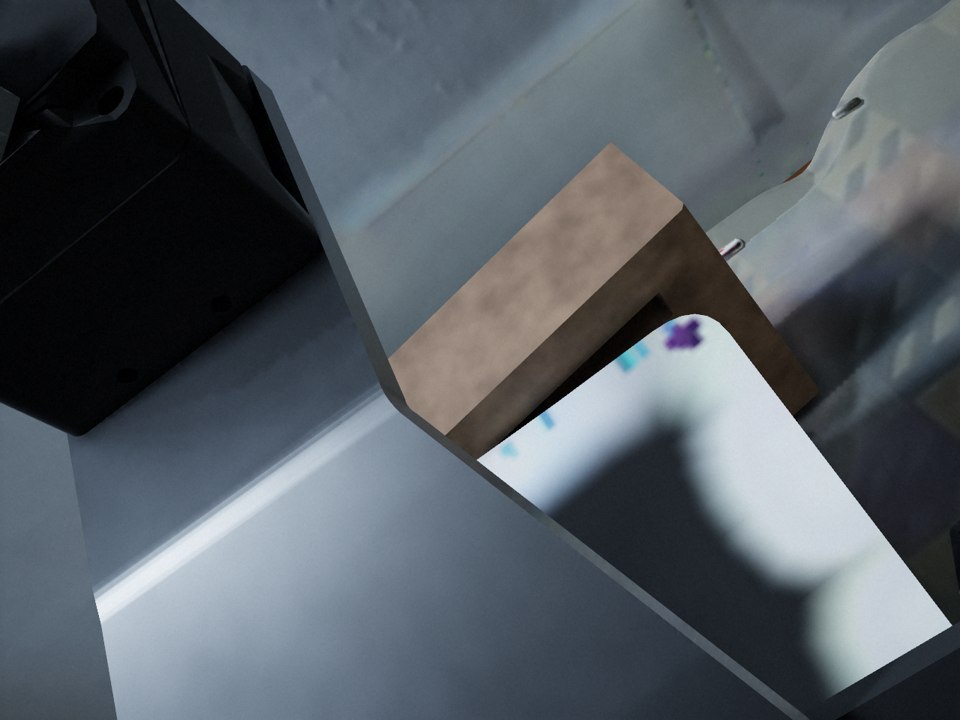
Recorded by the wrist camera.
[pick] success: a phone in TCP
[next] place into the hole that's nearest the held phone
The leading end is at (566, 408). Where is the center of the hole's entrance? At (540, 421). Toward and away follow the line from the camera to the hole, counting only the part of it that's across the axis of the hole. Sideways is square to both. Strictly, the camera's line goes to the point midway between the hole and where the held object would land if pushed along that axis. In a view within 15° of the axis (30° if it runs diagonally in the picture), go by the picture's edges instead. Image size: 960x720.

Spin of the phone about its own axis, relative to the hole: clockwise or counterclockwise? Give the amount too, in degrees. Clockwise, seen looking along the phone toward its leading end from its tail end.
clockwise, 1 degree
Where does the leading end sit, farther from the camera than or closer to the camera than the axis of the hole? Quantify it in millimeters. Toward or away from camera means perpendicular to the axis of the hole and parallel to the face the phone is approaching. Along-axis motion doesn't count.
closer, 3.0 mm
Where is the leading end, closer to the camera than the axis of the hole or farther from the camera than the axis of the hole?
closer
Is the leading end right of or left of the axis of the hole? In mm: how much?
right, 5.8 mm
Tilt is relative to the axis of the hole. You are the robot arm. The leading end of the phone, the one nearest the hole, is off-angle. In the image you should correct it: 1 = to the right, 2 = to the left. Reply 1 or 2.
2
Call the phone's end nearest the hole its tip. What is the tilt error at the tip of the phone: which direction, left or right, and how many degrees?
Right, 9°
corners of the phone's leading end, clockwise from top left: (441, 483), (679, 310), (695, 329), (462, 497)
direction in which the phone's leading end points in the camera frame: [-0.31, -0.66, 0.68]
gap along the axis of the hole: 3.6 mm
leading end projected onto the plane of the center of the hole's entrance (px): (557, 397)
